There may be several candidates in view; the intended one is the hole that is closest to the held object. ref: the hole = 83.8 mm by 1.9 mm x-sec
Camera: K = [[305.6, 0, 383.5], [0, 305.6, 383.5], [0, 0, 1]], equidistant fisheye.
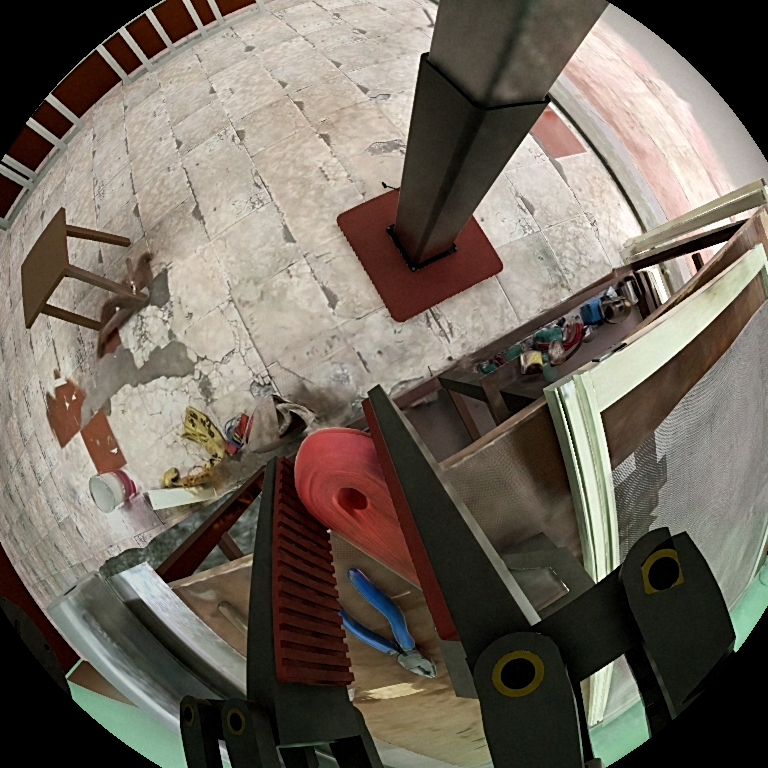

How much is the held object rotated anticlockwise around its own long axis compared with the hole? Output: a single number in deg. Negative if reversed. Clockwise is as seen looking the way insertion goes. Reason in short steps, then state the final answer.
Across its leading end, its midline runs from [469, 645] to [569, 591]
Matched to the hole, that would run from [470, 647] to [568, 589]
So it's rolled about 2° clockwise
So: -2

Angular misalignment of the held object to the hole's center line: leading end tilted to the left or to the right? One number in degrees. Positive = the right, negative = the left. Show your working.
Leading end at [519, 621]
50 mm back along its center line: [499, 607]
If it were straight, that would be at [507, 602]
The difference has a component of 9.8 px to the left
At about 1.69 px/mm, that's 9.8 / 1.69 = 5.8 mm
Its back end leans asin(5.8 / 50) = 7° that way, so its leading end points to the right
So: +7

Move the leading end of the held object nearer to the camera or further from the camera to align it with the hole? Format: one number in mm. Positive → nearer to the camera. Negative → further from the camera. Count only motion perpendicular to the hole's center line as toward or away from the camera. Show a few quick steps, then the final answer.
Leading end at [519, 621], hole at [519, 622]
Gap along the axis ≈ 6.9 mm
Pushed straight in, it lands at [520, 623]
Its miss has a component of 1.6 px nearer to the camera
Scale that way ≈ 1.14 px/mm
Offset = 1.6 / 1.14 = 1.4 mm
So: -1.4

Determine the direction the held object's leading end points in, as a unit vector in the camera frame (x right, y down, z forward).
[0.57, 0.74, 0.36]

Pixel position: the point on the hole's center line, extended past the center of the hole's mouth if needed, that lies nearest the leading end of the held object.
[518, 620]

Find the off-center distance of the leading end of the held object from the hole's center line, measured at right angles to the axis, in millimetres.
1.5 mm
